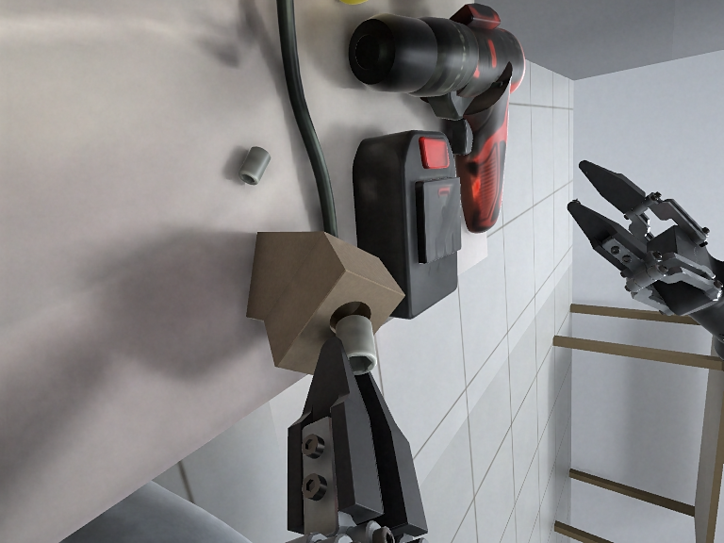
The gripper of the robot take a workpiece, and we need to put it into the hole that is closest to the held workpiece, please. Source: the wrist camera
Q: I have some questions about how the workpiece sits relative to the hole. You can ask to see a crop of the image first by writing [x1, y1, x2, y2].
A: [300, 270, 400, 370]
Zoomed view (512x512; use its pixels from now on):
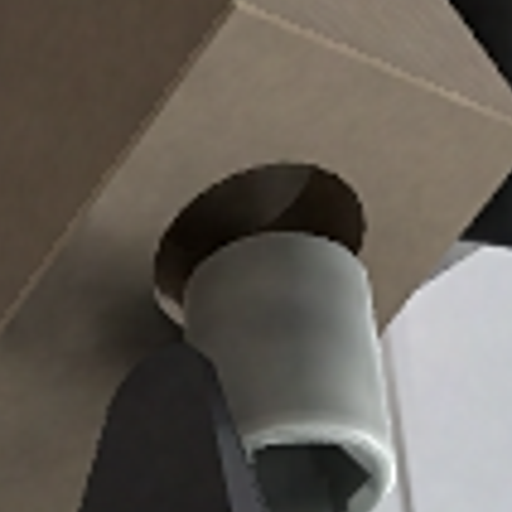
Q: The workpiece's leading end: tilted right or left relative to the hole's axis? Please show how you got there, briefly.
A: Leading end at (276, 287)
10 mm back along its center line: (287, 396)
If it were straight, that would be at (322, 379)
The difference has a component of 39.0 px left
At about 14.19 px/mm, that's 39.0 / 14.19 = 2.7 mm
Its rear end leans asin(2.7 / 10) = 16° that way, so its leading end points right
Answer: Right
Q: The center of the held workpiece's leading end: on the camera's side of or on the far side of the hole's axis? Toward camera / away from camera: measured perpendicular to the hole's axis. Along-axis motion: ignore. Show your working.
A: Leading end at (276, 287), hole at (260, 252)
Gap along the axis ≈ 2.3 mm
Pushed straight in, it lands at (266, 267)
Its miss has a component of 16.1 px away from the camera
Scale that way ≈ 9.39 px/mm
Offset = 16.1 / 9.39 = 1.7 mm
Answer: Far side
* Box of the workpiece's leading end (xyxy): [183, 225, 368, 345]
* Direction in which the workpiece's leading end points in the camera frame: [-0.09, -0.67, 0.73]
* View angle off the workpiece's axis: 50°
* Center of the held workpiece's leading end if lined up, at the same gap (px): (270, 272)
